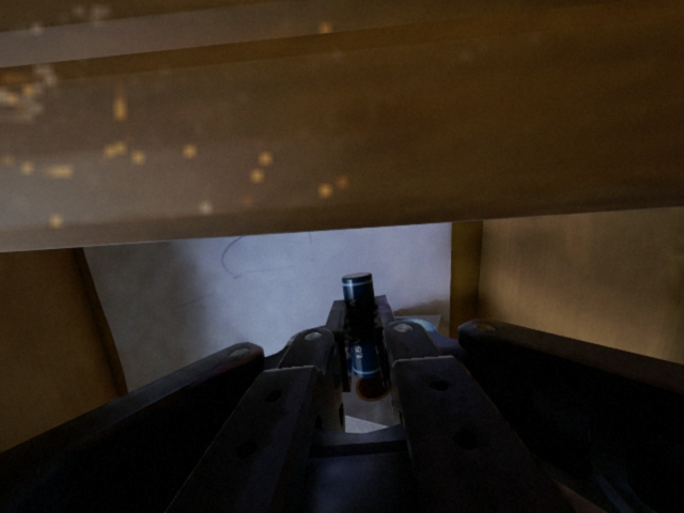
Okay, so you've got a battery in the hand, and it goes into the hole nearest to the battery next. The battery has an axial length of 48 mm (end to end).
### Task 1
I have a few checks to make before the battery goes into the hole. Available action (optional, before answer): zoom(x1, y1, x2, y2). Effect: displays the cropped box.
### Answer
zoom(250, 290, 420, 460)
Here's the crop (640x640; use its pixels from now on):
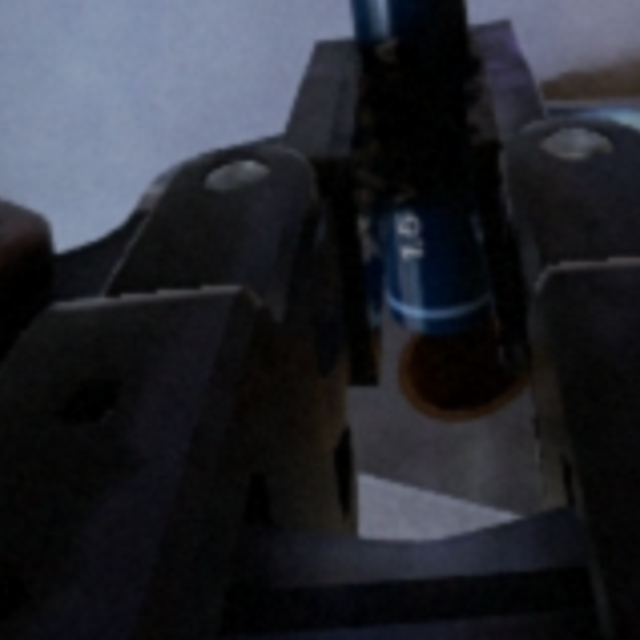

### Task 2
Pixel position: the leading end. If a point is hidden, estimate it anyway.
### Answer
(444, 310)

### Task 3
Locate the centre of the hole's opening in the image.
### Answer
(468, 354)

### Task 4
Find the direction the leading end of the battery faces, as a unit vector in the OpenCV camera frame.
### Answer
[0.13, 0.99, 0.08]

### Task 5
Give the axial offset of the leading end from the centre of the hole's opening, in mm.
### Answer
9.2 mm

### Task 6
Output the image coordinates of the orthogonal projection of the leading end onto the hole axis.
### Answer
(445, 297)

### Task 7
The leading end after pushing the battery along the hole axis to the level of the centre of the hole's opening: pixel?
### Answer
(467, 368)

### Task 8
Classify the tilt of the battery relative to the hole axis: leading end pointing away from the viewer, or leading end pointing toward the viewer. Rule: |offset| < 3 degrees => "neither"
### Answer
Toward

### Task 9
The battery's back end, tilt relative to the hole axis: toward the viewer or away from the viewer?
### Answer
Away

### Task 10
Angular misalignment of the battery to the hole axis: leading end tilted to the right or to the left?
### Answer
Left

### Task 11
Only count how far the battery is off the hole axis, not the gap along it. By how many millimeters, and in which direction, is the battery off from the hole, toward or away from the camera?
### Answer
2.2 mm toward the camera

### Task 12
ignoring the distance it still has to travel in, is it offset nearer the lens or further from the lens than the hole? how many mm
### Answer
nearer the lens, 2.2 mm
